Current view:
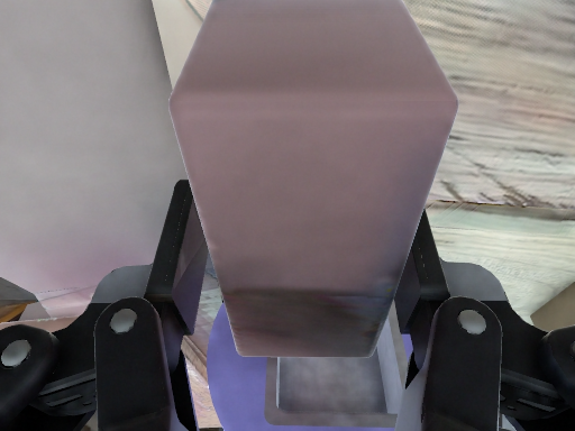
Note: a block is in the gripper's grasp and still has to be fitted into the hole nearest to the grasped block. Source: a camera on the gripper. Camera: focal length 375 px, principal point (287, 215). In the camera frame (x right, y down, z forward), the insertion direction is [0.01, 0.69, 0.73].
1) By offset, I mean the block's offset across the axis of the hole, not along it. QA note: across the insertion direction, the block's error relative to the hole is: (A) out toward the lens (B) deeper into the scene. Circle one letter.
B
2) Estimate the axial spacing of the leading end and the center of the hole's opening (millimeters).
25.6 mm
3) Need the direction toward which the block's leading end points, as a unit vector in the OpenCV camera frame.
[0.01, 0.68, 0.73]
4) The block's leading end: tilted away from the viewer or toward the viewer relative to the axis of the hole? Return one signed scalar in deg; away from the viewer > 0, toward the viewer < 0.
1
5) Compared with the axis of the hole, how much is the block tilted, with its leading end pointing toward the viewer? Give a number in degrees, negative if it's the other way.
-1
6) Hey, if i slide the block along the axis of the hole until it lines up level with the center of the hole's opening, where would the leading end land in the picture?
(301, 326)
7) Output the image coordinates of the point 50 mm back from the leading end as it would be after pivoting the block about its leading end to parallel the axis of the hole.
(307, 198)
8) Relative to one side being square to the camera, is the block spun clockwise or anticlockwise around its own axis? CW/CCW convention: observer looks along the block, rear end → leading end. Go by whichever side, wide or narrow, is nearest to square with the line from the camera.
anticlockwise
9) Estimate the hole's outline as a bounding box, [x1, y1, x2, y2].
[275, 289, 406, 413]
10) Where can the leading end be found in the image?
(303, 294)
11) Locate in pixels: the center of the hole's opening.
(335, 344)
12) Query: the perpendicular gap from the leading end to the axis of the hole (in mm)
15.9 mm
